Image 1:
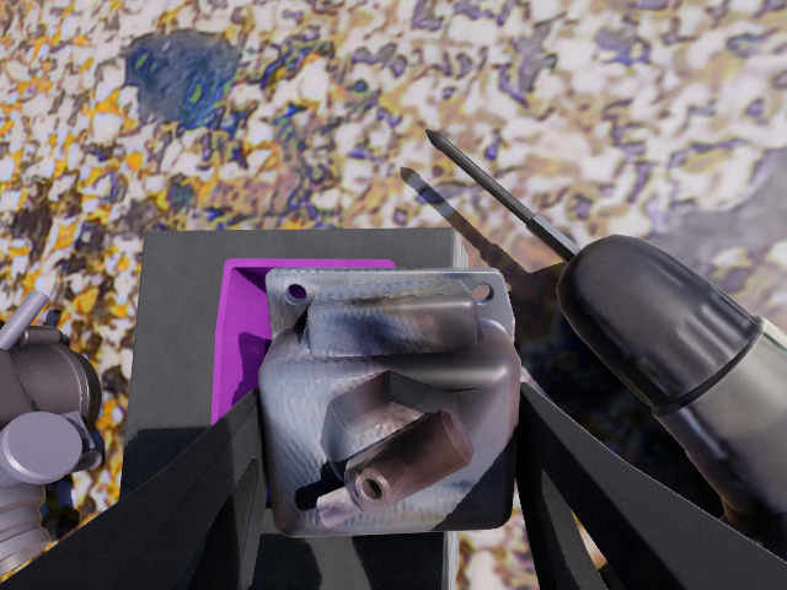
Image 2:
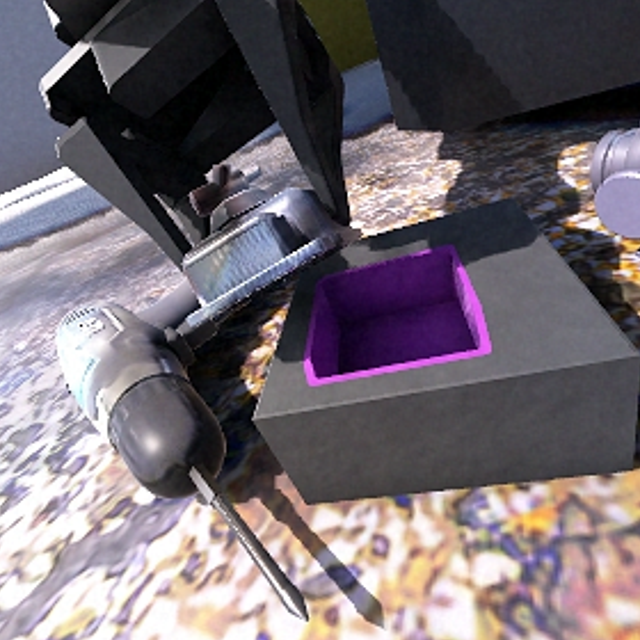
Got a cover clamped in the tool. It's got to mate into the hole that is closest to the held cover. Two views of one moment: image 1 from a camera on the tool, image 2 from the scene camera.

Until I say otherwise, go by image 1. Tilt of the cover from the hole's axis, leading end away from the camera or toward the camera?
away
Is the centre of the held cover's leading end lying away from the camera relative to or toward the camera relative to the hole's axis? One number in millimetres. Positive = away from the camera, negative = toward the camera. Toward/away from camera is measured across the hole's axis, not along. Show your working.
Image 1: leading end at (394, 397), hole at (305, 377)
Image 2: leading end at (287, 280), hole at (385, 305)
Let g be the gap along the axis, d the offset away from image 1's camera, and s the offset downward in image 1
s ≈ 11.5 mm
In image 1 it looks -20.9 mm out along the axis: 0.42 g + 0.91 d - 0.08 s = -20.9
In image 2 it looks 20.5 mm out along the axis: 0.84 g + 0.08 d + 0.54 s = 20.5
Solving: g = 20.0 mm, d = -31.2 mm
=> -31.2
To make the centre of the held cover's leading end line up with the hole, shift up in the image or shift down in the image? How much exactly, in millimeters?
11.5 mm up
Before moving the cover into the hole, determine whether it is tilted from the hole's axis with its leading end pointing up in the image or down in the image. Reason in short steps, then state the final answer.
Leading end at (394, 397)
30 mm back along its center line: (396, 474)
If it were straight, that would be at (356, 415)
The difference has a component of 69.7 px down in the image
At about 5.45 px/mm, that's 69.7 / 5.45 = 12.8 mm
Its tail end leans asin(12.8 / 30) = 25° that way, so its leading end points up in the image
=> up
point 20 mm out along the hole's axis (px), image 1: (274, 382)
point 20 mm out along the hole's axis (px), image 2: (371, 261)
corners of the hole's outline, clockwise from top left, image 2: (322, 279), (452, 246), (486, 347), (298, 382)
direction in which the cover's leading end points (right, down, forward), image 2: [0.49, 0.87, 0.08]
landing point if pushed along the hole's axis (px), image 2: (306, 321)
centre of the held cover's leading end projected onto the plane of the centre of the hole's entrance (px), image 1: (410, 389)
